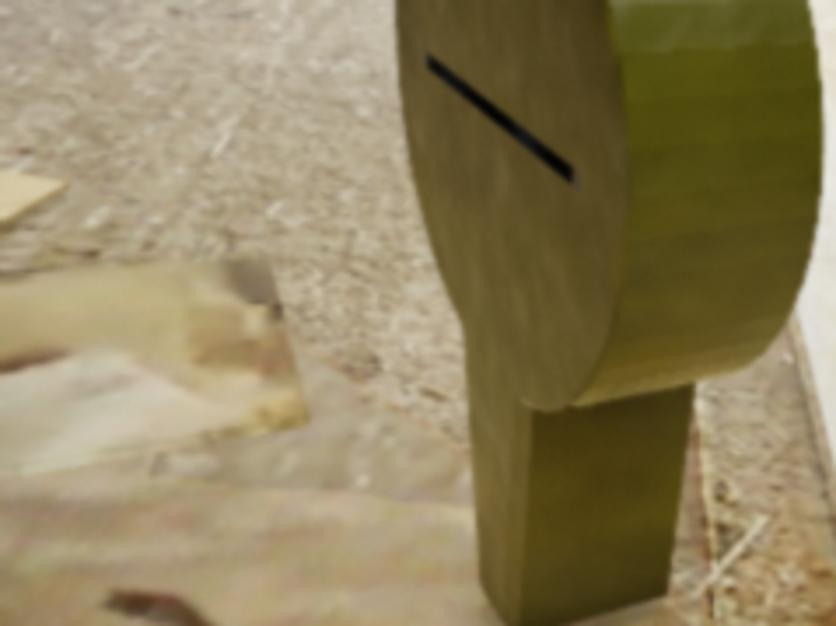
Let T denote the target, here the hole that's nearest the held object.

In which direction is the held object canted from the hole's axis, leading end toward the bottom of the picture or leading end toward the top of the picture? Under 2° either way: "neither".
Down

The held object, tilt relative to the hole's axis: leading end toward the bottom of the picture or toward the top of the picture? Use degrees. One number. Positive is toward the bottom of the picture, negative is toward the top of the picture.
3.0

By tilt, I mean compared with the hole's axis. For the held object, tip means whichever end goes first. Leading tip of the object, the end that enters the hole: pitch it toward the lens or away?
Away

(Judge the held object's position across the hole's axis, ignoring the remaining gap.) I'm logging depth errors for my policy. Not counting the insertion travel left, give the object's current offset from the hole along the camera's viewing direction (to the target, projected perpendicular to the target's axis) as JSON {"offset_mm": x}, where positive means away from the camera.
{"offset_mm": 6.6}
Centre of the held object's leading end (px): (290, 333)
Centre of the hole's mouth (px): (492, 112)
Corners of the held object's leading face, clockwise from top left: (269, 257), (313, 412), (314, 426), (270, 268)
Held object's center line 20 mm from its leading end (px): (152, 347)
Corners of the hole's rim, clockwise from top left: (427, 52), (572, 167), (572, 185), (427, 67)
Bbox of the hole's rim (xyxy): [427, 52, 572, 185]
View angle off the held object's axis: 85.9°
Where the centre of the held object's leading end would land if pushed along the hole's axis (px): (507, 299)
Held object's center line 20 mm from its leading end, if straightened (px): (154, 354)
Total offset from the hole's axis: 33.3 mm
